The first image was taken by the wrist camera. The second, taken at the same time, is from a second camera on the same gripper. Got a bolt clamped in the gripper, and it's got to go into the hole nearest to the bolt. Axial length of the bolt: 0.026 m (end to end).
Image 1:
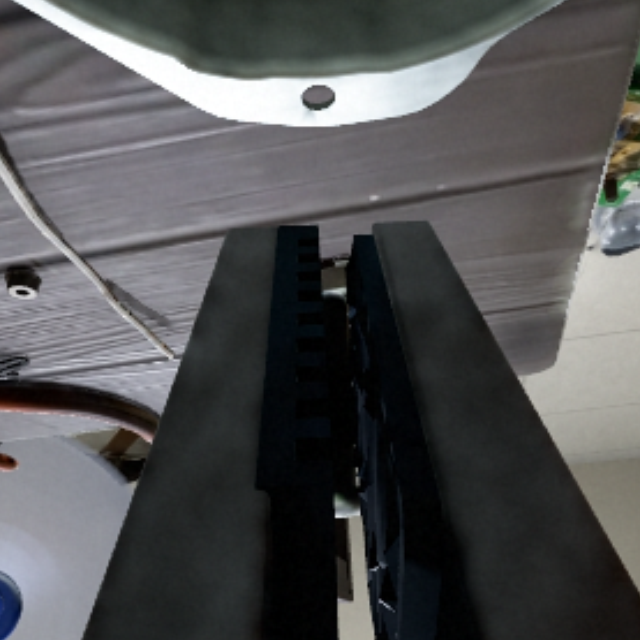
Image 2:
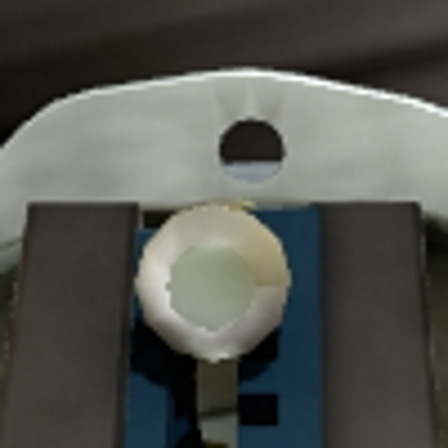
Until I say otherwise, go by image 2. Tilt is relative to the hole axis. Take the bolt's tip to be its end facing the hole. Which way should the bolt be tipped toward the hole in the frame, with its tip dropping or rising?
rising
